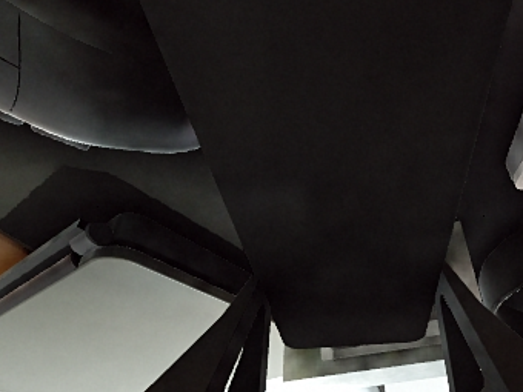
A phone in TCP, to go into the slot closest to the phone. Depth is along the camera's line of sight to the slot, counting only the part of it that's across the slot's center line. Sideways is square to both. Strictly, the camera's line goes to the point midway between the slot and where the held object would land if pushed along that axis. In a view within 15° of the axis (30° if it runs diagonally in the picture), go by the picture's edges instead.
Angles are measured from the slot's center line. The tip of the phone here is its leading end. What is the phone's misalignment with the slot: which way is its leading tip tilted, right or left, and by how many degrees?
Left, 14 degrees
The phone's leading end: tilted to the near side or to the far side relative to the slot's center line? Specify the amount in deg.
2° to the near side
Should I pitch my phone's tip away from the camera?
Yes.
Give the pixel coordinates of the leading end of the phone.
(355, 339)
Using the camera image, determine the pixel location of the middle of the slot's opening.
(389, 338)
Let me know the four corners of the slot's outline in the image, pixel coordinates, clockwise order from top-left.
(320, 337), (458, 316), (464, 340), (321, 360)
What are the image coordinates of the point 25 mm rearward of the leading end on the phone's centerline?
(353, 315)
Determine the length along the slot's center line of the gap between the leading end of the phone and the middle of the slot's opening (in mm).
8.1
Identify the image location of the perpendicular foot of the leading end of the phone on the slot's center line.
(387, 333)
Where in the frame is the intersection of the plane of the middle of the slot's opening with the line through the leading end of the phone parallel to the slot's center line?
(358, 343)
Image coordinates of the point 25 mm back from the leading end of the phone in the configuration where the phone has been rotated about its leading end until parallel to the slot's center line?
(343, 322)
